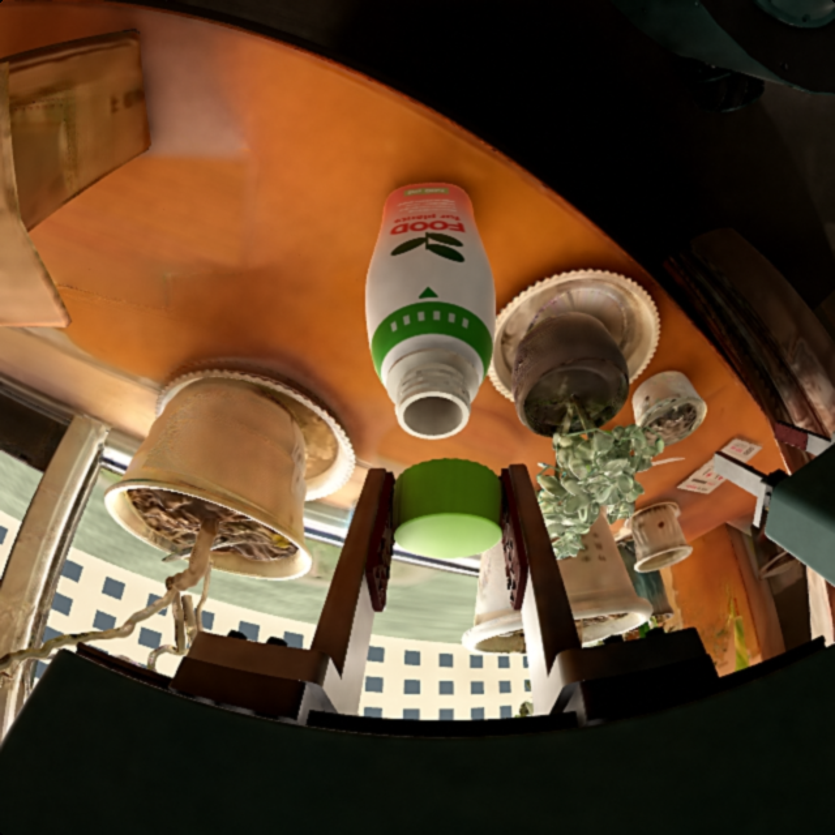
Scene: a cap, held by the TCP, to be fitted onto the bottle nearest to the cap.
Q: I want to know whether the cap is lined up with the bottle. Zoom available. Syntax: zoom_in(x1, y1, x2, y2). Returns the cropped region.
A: zoom_in(350, 320, 630, 600)
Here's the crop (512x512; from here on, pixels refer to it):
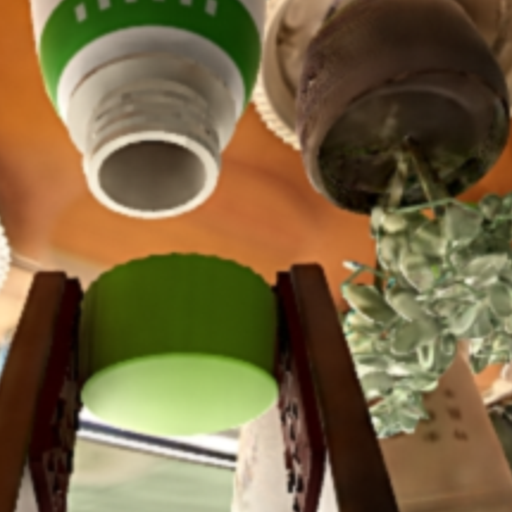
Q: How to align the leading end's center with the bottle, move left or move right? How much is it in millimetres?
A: left, 3.9 mm
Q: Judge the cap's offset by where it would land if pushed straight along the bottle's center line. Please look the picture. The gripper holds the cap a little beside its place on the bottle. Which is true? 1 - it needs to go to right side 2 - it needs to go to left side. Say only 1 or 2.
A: 2
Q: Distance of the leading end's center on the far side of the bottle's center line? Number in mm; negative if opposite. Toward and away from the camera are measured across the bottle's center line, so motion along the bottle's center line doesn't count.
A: -1.7
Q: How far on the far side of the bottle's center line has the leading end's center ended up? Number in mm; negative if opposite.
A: -1.7
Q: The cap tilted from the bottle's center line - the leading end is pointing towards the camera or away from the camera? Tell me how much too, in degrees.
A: away, 1.0°
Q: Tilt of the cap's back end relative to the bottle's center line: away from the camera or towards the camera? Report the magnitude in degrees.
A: towards, 1.0°
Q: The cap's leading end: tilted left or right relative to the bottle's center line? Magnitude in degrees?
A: right, 0.5°
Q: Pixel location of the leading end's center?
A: [178, 309]
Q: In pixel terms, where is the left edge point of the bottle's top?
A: [86, 179]
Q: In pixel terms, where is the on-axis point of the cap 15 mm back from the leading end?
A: [179, 393]
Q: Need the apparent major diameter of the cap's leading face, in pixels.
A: 195 px
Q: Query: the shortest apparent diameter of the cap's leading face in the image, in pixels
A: 103 px
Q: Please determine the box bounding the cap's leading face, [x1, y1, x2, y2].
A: [80, 252, 275, 355]
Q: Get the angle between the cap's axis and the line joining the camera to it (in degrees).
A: 58.2°
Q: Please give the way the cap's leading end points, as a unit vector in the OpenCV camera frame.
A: [0.02, -0.74, 0.67]
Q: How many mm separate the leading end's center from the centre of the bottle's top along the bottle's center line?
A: 29.9 mm
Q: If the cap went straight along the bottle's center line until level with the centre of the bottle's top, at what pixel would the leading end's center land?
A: [173, 171]
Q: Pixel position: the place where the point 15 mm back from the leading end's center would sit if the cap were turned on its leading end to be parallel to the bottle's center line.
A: [180, 394]
